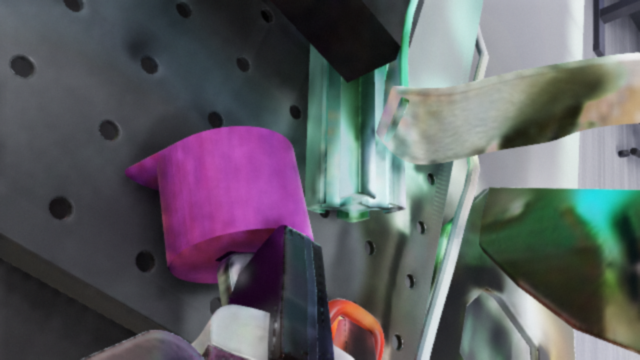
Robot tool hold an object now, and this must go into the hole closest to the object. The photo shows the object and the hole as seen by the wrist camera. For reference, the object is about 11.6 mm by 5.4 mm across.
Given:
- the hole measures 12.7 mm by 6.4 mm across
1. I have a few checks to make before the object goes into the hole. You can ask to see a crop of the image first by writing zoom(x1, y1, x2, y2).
zoom(180, 190, 290, 300)
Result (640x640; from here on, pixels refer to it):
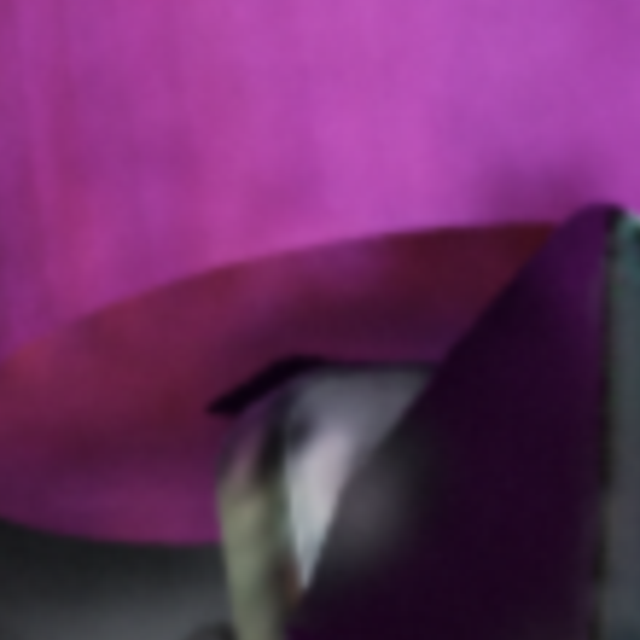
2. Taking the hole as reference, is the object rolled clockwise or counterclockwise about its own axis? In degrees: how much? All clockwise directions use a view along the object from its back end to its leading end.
10 deg counterclockwise
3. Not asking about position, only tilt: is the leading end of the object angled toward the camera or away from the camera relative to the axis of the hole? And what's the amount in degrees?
6 deg toward
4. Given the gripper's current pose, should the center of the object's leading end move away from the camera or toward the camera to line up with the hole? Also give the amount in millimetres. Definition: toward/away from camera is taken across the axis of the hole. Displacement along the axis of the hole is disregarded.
6.0 mm away
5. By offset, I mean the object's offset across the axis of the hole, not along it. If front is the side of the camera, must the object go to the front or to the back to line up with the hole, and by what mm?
To the back, 6.0 mm.
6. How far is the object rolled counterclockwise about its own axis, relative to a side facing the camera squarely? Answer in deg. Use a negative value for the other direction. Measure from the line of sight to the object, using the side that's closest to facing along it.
-31
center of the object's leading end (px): (354, 375)
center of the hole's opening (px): (364, 396)
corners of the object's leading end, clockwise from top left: (213, 398), (275, 358), (492, 353), (427, 391)
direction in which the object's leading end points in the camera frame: [-0.20, -0.92, 0.33]
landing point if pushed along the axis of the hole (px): (349, 348)
